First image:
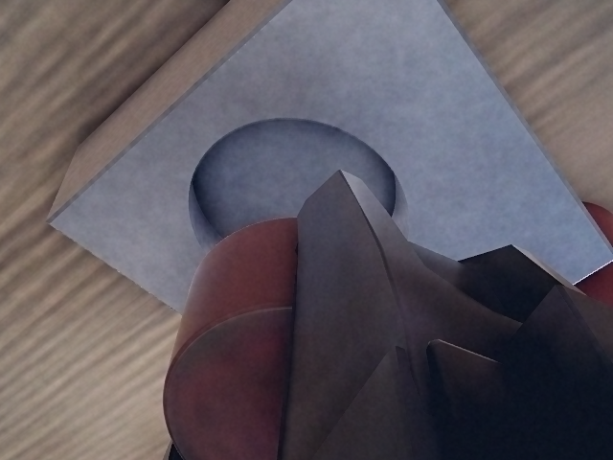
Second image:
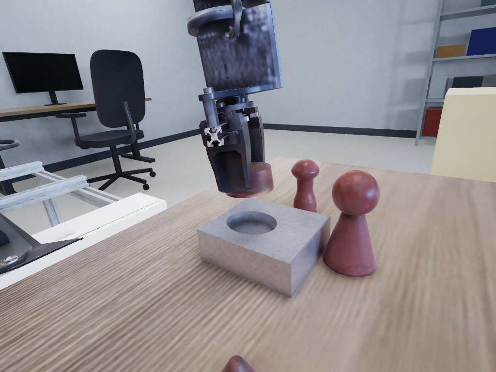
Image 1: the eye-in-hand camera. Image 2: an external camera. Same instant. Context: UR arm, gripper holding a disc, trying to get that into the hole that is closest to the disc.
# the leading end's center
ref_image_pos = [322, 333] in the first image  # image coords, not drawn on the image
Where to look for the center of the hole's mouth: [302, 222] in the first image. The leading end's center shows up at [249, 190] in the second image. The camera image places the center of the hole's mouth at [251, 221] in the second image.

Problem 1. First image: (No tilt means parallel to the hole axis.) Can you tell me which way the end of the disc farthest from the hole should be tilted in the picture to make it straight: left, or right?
Right

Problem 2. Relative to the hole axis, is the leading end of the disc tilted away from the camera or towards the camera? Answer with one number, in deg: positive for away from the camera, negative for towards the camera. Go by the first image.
+5

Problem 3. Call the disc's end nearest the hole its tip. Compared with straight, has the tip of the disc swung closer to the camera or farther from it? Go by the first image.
farther

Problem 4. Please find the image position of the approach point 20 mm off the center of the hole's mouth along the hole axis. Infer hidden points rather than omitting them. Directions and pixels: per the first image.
[316, 297]

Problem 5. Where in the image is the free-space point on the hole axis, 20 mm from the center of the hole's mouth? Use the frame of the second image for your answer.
[249, 199]

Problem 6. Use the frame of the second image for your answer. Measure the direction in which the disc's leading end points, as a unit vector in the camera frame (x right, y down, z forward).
[0.16, 0.94, 0.30]

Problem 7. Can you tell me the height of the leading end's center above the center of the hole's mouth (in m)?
0.028 m

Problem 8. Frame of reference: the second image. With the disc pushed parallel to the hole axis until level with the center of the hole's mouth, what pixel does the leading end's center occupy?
[251, 221]

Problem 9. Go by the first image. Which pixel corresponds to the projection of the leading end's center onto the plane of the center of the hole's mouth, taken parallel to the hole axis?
[302, 221]

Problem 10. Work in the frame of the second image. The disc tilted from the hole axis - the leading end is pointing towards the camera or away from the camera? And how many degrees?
Towards, 4°
